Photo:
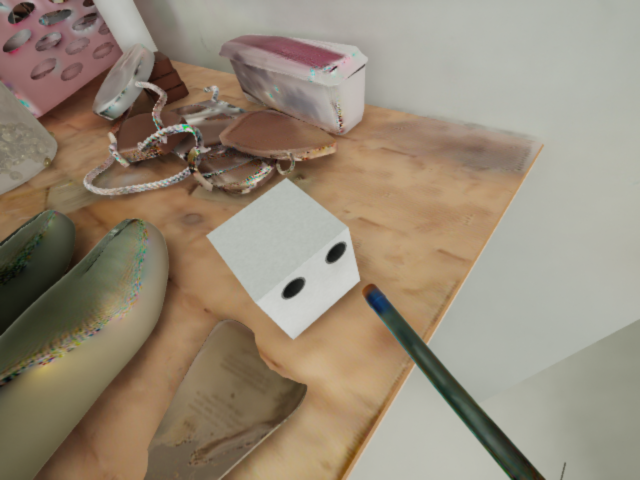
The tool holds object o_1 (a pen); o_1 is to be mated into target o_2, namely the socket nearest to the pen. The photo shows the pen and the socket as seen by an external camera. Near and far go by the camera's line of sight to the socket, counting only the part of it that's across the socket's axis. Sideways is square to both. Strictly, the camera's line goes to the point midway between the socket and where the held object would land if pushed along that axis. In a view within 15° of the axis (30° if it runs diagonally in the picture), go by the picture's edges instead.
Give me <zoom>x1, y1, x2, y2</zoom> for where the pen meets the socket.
<zoom>310, 230, 440, 360</zoom>
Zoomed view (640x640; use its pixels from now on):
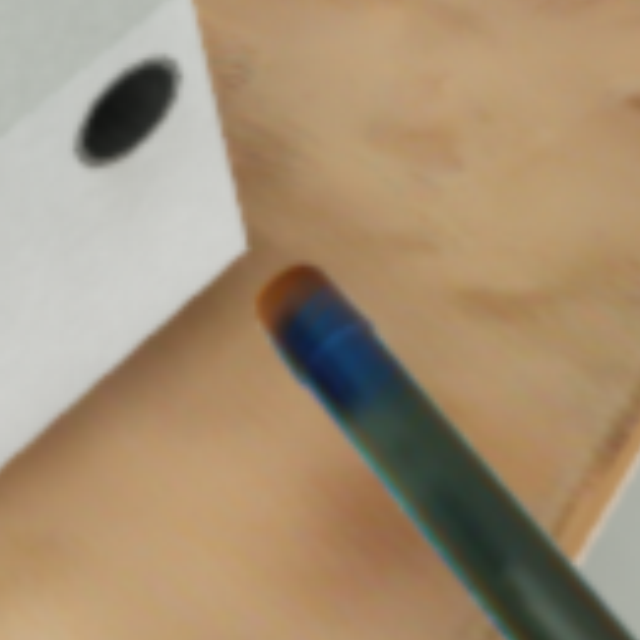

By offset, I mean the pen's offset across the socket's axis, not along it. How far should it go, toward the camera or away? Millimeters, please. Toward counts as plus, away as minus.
+7 mm

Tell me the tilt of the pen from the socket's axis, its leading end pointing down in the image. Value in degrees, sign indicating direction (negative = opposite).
-7.4

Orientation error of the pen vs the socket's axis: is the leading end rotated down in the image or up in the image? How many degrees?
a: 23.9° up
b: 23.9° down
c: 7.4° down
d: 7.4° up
d

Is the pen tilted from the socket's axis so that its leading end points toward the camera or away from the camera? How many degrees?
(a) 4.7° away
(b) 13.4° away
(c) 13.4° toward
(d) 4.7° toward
a
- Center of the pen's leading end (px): (280, 284)
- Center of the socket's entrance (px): (128, 112)
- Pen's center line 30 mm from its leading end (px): (493, 543)
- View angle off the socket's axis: 60.6°
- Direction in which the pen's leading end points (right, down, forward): [-0.49, -0.62, 0.61]
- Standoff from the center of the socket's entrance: 21 mm
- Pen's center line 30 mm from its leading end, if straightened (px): (531, 515)
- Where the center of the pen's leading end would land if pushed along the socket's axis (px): (135, 151)
